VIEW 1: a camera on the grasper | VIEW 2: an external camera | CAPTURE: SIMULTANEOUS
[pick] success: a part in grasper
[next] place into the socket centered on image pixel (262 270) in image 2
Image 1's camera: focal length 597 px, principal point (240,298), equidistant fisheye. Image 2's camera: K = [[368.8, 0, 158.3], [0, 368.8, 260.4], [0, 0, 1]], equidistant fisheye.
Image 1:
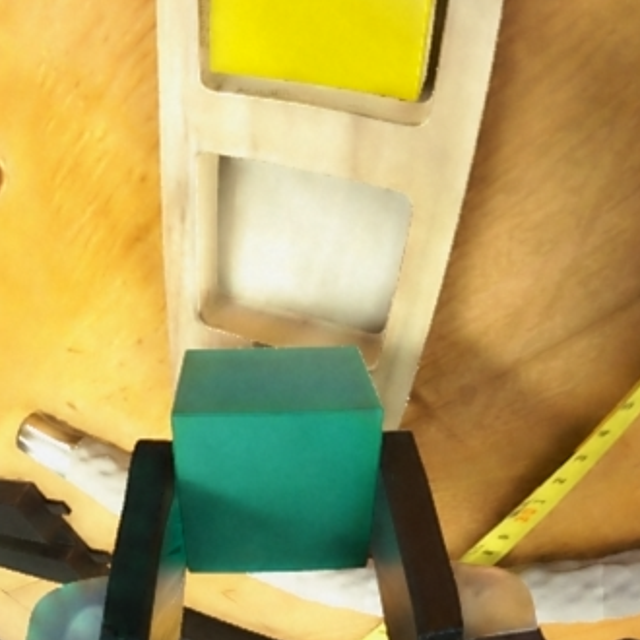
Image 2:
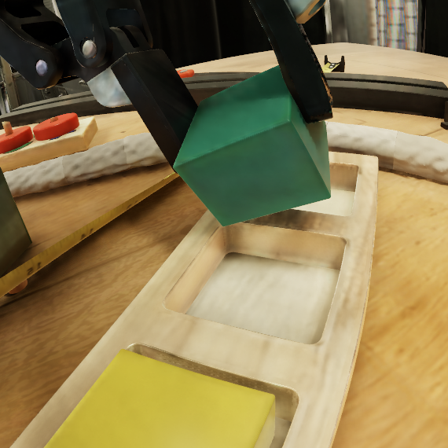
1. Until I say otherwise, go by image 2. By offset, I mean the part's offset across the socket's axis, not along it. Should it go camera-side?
Yes.

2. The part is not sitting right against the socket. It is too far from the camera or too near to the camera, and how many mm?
Too far from the camera, by 26.9 mm.

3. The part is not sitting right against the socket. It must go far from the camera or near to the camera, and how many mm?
Near to the camera, by 26.9 mm.

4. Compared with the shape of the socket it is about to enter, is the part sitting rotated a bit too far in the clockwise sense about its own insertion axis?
No

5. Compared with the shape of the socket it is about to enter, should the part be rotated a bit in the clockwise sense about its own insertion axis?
Yes

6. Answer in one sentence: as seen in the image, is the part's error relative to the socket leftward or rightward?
Its error is rightward.

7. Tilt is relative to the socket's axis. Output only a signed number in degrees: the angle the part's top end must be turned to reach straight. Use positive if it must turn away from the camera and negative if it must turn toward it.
12

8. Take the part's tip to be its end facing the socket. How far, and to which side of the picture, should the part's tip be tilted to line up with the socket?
24° to the left

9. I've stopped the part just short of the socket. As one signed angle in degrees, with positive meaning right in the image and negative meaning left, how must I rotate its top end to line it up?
24°
